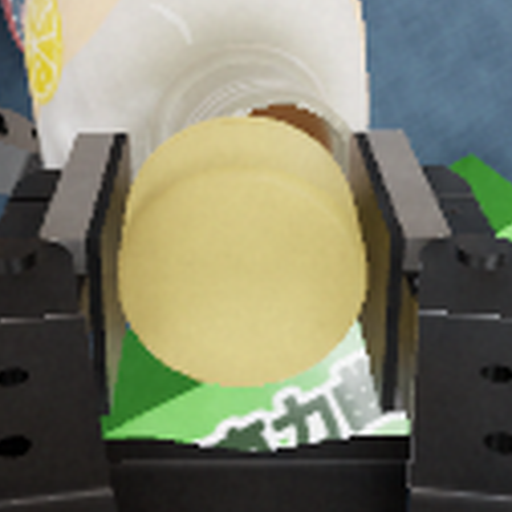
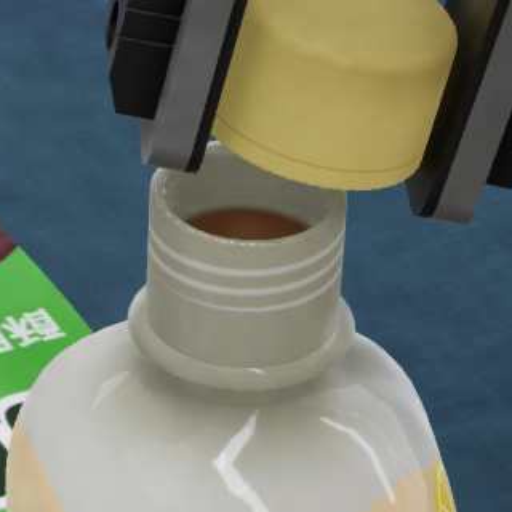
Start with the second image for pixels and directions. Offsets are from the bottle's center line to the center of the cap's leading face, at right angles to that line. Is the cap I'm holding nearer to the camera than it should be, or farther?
It's farther than it should be.
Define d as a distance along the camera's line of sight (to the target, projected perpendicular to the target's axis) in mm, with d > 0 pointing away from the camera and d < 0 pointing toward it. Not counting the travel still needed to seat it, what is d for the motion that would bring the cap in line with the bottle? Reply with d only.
-2.8
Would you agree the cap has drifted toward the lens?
No
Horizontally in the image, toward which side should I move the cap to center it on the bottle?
The left.
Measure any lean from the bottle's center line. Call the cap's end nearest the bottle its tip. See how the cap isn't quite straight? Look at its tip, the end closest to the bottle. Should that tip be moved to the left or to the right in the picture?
Right
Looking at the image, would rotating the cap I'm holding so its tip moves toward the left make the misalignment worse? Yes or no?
Yes
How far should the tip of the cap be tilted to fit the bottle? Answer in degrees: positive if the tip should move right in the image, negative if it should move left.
+12°
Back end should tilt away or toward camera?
toward
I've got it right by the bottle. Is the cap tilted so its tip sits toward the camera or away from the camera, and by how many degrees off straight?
Tip toward the camera, 3°
